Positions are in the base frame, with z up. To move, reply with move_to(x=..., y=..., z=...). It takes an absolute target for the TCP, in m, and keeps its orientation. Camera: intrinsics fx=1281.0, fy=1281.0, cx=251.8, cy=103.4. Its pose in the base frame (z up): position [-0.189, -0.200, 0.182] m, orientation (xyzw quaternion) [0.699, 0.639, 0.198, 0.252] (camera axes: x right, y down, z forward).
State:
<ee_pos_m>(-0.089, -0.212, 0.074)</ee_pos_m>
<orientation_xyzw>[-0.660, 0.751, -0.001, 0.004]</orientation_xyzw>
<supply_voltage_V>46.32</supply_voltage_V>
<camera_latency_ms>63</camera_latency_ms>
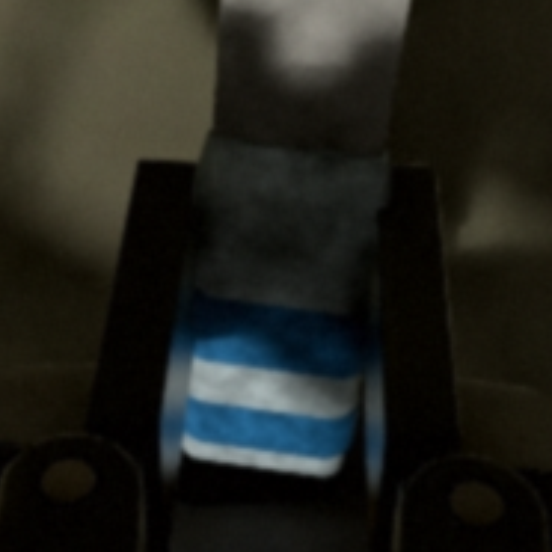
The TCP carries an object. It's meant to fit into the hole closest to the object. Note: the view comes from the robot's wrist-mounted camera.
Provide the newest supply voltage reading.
46.32 V
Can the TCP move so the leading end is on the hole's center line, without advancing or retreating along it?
move_to(x=-0.089, y=-0.213, z=0.074)
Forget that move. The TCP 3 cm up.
move_to(x=-0.089, y=-0.212, z=0.104)
